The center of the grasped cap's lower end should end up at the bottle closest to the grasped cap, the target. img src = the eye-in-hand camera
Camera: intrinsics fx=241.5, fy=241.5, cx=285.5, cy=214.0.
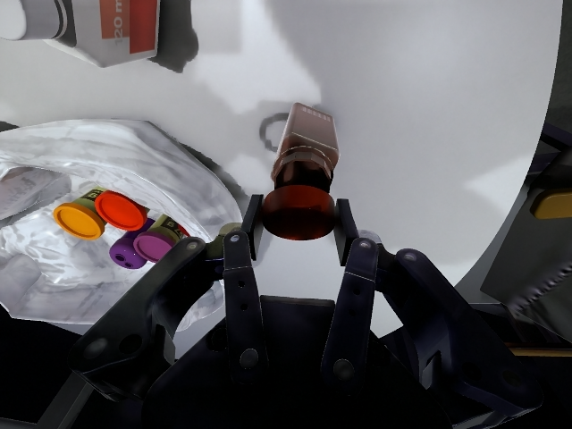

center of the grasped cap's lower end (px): (299, 205)
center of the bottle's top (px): (301, 185)
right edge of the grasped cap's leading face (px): (334, 208)
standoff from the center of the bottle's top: 15.2 mm
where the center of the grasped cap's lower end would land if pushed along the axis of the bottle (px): (300, 192)
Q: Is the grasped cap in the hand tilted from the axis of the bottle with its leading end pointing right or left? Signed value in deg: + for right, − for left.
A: -1.7
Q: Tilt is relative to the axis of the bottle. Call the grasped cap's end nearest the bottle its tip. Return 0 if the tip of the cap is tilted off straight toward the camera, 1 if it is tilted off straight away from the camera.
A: 0
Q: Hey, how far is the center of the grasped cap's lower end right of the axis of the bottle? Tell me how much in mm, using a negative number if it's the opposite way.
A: -0.6
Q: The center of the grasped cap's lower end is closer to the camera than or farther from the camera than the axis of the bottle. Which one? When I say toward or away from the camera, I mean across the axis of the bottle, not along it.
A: farther
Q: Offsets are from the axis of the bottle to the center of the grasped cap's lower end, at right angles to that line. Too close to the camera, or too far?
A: Too far.
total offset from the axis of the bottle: 5.8 mm
